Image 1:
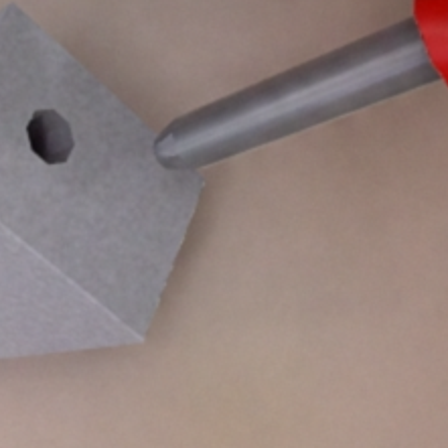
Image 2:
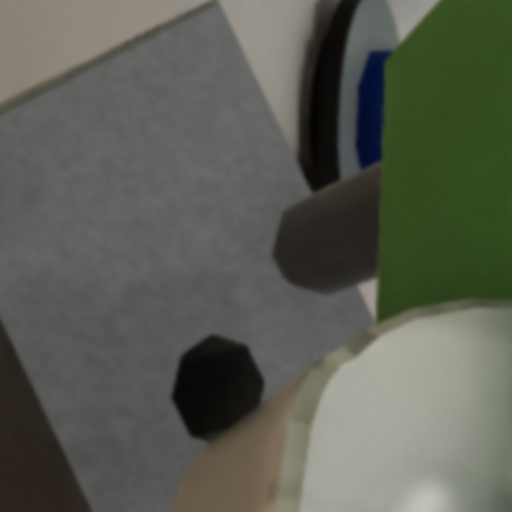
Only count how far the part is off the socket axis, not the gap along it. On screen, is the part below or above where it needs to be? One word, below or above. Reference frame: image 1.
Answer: below
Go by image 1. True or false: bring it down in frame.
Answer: False
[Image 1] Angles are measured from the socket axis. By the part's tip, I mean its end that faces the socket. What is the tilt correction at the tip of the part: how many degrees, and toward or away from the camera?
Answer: 11° away from the camera
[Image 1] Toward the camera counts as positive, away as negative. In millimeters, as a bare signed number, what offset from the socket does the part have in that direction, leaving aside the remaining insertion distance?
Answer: -3.5
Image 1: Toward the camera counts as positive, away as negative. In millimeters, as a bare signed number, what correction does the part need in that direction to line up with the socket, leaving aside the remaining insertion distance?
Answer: 3.5
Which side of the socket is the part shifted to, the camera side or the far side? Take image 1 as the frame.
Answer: The far side, 3.5 mm.
